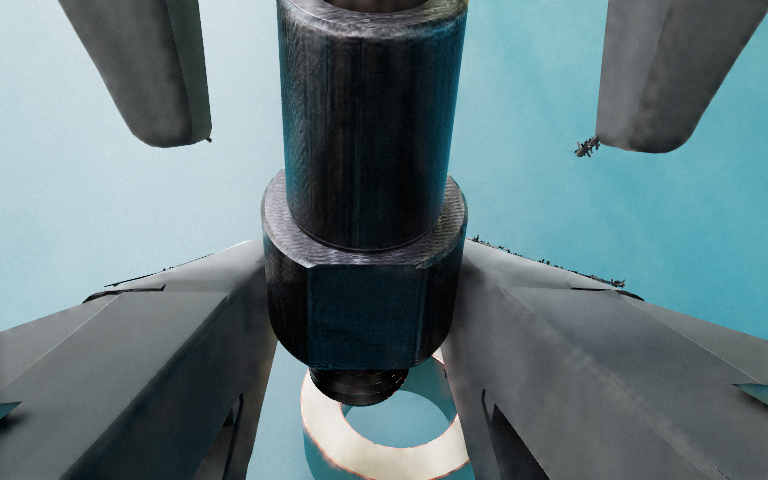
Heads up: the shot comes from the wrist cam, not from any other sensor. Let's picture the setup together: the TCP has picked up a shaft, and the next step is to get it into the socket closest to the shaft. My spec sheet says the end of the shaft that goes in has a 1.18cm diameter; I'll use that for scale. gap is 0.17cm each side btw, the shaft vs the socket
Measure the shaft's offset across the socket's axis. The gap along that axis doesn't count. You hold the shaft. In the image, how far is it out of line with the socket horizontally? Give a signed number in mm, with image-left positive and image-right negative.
+5.3 mm

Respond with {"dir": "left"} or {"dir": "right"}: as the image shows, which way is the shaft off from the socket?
{"dir": "left"}

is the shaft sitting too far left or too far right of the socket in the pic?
too far left

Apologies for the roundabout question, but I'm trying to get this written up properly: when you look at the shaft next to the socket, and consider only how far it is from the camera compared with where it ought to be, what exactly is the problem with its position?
It's too close to the camera

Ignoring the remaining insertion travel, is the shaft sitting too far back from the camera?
No.
